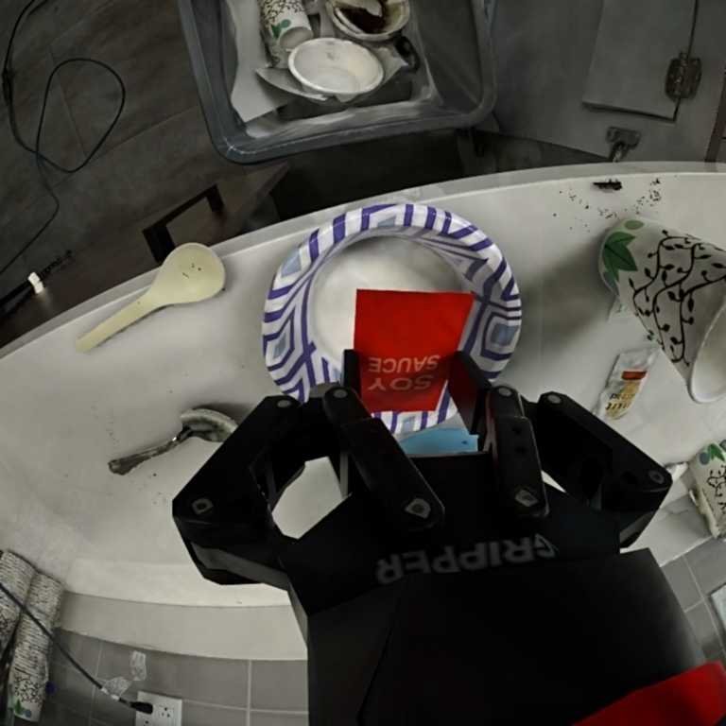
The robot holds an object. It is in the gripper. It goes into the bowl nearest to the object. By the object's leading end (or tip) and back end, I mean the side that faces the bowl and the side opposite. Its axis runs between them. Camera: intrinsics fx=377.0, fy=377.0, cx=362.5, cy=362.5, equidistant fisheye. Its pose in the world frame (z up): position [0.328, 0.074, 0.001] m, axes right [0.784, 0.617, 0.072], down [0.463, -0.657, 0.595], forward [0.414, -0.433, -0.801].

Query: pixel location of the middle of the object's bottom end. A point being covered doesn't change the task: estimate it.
[403, 362]
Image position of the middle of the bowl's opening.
[397, 341]
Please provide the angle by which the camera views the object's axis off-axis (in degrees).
52°
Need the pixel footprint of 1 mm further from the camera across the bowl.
1.5
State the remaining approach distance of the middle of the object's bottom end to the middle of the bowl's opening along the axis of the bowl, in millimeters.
34 mm
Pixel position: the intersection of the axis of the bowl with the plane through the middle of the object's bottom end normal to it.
[407, 380]
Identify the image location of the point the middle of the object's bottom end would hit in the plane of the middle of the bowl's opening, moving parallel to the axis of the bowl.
[393, 324]
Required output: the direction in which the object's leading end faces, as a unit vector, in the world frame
[-0.13, 0.22, -0.97]
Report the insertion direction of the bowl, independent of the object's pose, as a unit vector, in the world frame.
[0.00, 0.00, -1.00]
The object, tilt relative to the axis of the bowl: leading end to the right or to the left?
right
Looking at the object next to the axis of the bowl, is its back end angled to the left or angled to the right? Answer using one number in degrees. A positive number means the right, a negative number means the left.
-6
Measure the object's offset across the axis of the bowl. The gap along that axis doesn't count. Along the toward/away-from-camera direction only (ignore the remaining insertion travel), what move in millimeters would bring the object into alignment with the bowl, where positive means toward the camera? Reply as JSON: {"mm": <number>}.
{"mm": -12}
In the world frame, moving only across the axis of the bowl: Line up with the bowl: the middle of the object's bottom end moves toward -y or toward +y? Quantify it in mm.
-y, 7 mm
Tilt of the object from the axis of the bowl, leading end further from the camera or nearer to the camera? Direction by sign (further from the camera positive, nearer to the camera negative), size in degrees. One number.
-14
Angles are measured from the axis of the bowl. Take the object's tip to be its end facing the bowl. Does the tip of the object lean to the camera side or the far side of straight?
It leans to the camera side, by 14°.
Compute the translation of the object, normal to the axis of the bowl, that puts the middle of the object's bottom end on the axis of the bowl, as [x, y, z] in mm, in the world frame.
[9.3, -7.2, 0.0]
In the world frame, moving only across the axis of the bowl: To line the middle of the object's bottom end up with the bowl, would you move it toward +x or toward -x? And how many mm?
+x, 9 mm
